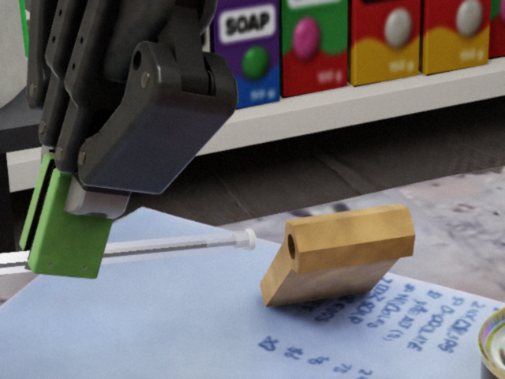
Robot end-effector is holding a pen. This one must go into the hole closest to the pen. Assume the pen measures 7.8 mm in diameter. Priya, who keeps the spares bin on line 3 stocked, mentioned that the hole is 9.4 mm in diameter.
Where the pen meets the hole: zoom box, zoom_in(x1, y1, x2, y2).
zoom_in(150, 130, 300, 280)
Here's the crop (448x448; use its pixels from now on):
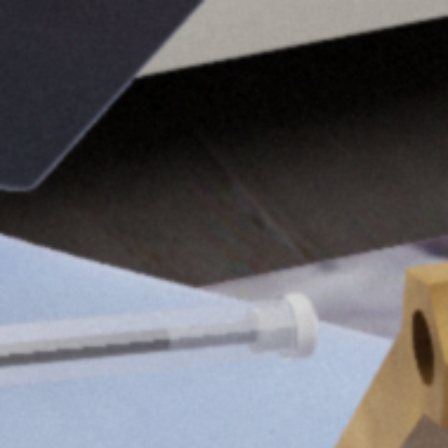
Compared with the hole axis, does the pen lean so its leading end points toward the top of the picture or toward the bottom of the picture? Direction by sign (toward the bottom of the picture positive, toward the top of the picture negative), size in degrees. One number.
3
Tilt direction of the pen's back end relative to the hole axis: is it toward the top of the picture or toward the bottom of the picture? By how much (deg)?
3° up
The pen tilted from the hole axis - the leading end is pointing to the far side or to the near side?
far side
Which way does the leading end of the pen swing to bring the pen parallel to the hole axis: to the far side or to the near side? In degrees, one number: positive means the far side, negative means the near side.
-10
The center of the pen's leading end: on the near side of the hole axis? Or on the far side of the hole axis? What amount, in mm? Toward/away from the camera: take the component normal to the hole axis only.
5.3 mm to the near side
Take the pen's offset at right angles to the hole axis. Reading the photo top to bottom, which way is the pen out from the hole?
Toward the top
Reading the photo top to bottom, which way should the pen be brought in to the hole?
Toward the bottom
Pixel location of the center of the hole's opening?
(423, 347)
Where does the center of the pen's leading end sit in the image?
(307, 326)
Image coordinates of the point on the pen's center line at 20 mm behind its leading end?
(149, 341)
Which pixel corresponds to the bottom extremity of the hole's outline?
(429, 387)
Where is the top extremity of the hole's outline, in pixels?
(417, 307)
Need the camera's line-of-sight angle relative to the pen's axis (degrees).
68
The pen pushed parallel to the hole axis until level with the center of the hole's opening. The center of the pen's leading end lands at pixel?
(427, 308)
